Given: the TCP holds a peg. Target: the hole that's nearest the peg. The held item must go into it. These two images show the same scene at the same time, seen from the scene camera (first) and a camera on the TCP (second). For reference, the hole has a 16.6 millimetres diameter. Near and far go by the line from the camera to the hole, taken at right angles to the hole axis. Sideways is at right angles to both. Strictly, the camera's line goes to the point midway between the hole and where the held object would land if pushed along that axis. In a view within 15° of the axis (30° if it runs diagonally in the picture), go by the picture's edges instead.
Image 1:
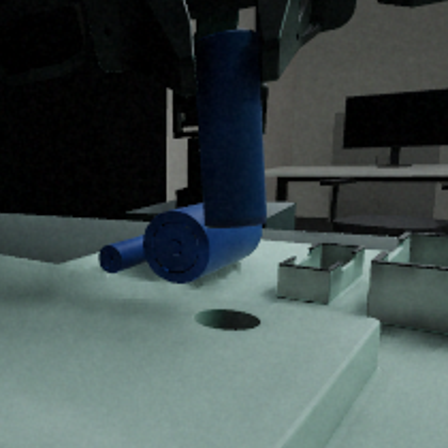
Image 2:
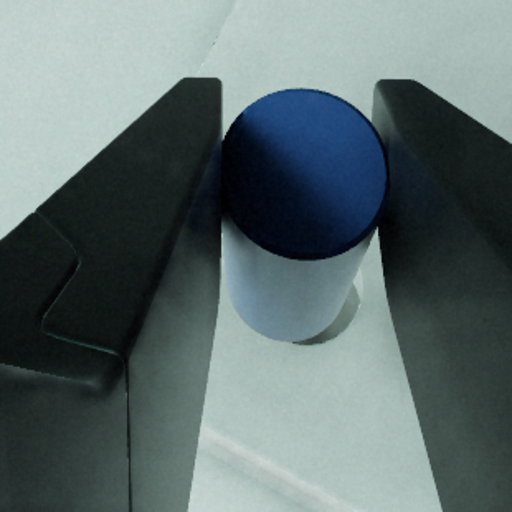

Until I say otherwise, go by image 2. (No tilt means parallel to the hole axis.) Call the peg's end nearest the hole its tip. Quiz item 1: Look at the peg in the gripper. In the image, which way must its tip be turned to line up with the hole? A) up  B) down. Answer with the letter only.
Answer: B
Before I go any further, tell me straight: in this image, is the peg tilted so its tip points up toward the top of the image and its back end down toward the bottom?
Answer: Yes
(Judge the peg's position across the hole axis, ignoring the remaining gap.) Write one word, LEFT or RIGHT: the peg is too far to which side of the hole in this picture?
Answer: LEFT
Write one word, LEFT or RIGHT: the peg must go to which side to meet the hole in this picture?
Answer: RIGHT
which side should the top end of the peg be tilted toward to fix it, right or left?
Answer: left
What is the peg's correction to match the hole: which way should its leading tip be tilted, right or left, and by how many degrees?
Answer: Right, 4.4 degrees
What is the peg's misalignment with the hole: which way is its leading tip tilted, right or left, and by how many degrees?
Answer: Left, 4.4 degrees
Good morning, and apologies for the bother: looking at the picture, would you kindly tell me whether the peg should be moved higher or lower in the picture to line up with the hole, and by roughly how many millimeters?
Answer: Higher, by 5.4 mm
